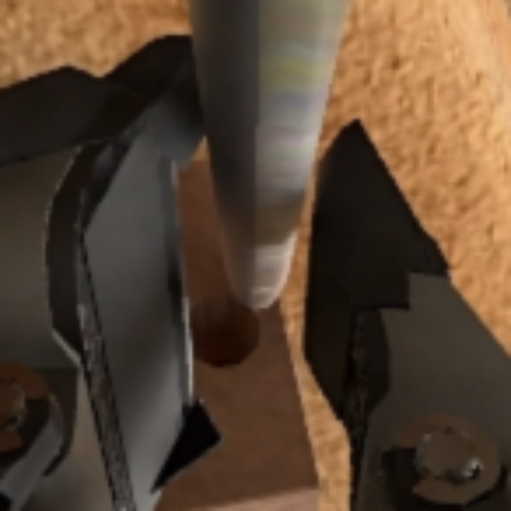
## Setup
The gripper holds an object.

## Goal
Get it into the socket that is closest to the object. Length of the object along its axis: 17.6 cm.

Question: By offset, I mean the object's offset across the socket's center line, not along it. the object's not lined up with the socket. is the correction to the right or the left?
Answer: to the left
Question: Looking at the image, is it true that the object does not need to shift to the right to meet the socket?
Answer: Yes
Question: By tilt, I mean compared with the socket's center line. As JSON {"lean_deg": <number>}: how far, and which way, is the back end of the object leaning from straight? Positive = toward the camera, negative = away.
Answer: {"lean_deg": 18}
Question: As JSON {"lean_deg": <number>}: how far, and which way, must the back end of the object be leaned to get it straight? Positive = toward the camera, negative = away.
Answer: {"lean_deg": -18}
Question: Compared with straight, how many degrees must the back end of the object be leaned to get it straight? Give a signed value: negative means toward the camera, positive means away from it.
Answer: +18°
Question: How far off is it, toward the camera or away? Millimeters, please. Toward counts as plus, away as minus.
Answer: -8.2 mm
